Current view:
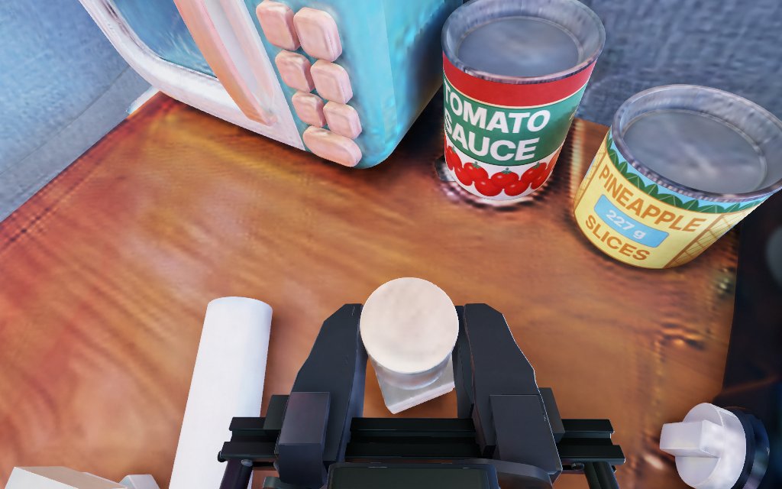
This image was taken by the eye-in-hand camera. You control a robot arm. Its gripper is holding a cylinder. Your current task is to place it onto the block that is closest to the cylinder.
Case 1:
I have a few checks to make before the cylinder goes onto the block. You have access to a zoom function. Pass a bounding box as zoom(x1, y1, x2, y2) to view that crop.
zoom(330, 250, 510, 430)
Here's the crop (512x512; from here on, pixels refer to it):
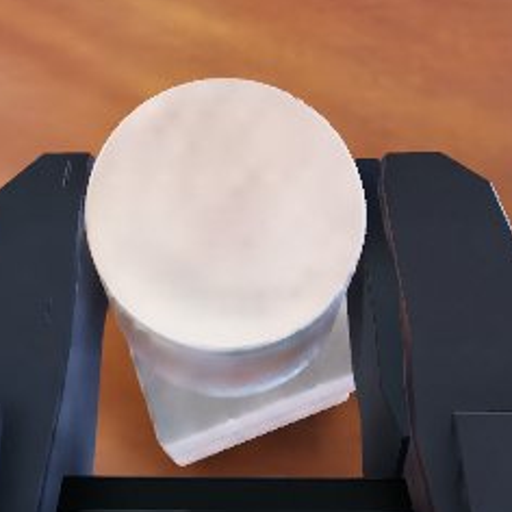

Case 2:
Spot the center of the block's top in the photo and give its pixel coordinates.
(232, 300)

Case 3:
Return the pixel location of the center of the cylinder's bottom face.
(224, 276)

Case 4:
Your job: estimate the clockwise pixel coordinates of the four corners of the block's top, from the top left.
(93, 242), (295, 165), (382, 363), (160, 451)

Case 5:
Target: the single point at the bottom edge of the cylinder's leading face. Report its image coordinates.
(227, 398)

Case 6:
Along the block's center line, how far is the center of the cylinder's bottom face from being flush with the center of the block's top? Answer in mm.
Unclear when looking along the axis: about 8 to 25 mm. A side view would settle it.

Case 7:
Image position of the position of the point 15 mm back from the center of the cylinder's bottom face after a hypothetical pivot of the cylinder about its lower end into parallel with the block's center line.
(216, 243)

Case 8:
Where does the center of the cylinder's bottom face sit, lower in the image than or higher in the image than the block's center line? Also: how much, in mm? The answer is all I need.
Higher, 0.3 mm

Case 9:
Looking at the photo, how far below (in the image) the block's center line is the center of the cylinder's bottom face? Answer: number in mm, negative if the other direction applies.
-0.3

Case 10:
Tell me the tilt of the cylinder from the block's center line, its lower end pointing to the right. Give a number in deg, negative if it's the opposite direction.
-4

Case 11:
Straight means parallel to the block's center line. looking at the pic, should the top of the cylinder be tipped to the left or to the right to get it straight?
left
